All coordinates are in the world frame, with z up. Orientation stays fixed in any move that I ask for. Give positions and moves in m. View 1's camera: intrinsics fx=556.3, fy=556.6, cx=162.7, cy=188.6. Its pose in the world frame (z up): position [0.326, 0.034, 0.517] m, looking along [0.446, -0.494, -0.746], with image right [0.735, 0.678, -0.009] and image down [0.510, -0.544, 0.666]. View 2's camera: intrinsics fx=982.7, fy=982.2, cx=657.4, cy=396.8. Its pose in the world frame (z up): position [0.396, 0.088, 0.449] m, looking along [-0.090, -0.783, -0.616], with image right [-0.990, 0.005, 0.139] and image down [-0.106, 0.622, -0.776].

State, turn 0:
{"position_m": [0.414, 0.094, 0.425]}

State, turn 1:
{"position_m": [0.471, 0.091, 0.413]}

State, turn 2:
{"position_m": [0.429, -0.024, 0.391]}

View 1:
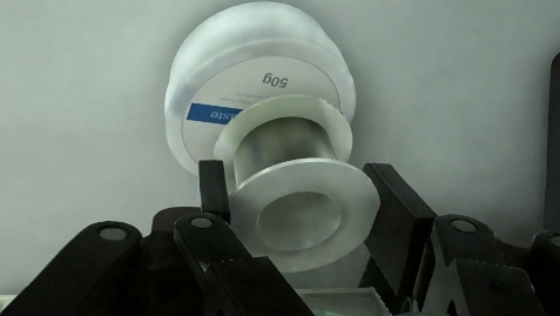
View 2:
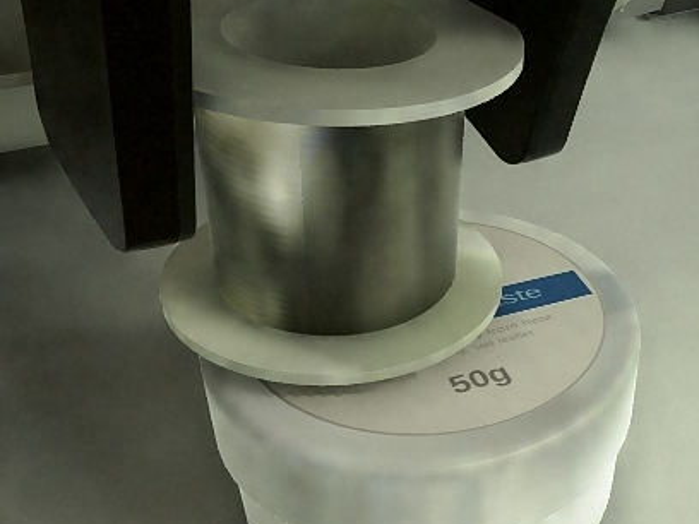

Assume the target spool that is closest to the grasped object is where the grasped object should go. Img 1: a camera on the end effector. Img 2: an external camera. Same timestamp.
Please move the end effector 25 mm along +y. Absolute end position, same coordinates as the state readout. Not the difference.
[0.429, 0.001, 0.391]
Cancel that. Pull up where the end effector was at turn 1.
[0.471, 0.091, 0.413]
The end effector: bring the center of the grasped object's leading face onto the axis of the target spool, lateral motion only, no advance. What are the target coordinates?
[0.417, -0.022, 0.391]
